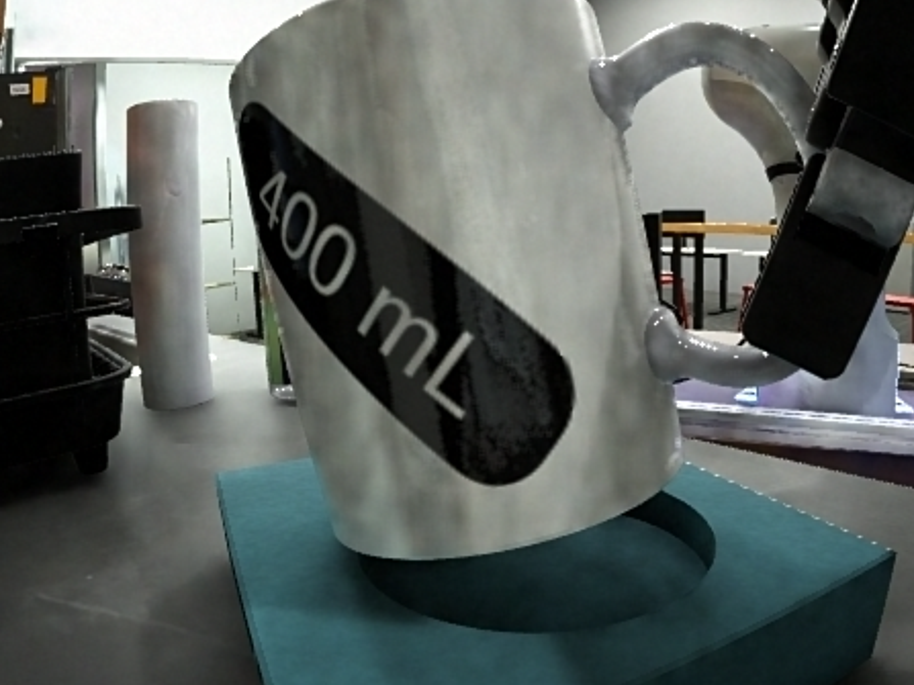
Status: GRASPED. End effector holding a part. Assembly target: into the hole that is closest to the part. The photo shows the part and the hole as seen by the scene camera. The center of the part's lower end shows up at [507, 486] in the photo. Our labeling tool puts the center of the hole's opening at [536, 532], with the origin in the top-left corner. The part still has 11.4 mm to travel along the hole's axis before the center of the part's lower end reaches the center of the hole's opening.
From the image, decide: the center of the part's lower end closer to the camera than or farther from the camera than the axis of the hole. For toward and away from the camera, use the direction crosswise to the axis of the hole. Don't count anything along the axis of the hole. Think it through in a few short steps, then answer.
Bottom at [507, 486], hole at [536, 532]
Gap along the axis ≈ 11.4 mm
Pushed straight in, it lands at [508, 529]
Its miss has a component of 3.5 px farther from the camera
Scale that way ≈ 1.78 px/mm
Offset = 3.5 / 1.78 = 2.0 mm
=> farther
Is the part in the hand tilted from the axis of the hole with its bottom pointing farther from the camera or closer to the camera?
closer
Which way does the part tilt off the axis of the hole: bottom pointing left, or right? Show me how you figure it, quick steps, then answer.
Bottom at [507, 486]
50 mm back along its center line: [461, 279]
If it were straight, that would be at [501, 274]
The difference has a component of 41.1 px left
At about 4.45 px/mm, that's 41.1 / 4.45 = 9.2 mm
Its top leans asin(9.2 / 50) = 11° that way, so its bottom points right
=> right
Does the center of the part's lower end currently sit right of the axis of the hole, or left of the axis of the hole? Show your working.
Bottom at [507, 486], hole at [536, 532]
Gap along the axis ≈ 11.4 mm
Pushed straight in, it lands at [508, 529]
Its miss has a component of 28.1 px left
Scale that way ≈ 4.12 px/mm
Offset = 28.1 / 4.12 = 6.8 mm
=> left
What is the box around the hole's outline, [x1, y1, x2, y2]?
[357, 470, 716, 633]
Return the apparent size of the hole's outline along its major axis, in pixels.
359
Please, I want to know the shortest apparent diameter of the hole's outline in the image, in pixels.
162
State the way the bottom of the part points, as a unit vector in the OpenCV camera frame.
[0.21, 0.97, 0.15]
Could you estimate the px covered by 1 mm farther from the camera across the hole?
1.8
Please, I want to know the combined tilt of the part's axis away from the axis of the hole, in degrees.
12
